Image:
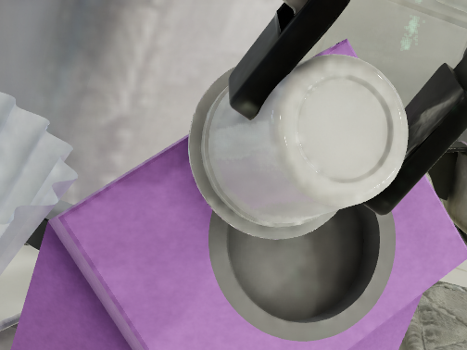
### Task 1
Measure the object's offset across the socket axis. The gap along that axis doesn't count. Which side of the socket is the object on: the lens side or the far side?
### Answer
the lens side

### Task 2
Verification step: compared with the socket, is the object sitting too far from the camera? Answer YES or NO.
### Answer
NO

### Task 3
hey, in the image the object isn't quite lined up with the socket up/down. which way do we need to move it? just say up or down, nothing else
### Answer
down

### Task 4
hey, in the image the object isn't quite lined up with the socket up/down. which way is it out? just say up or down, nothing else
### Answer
up
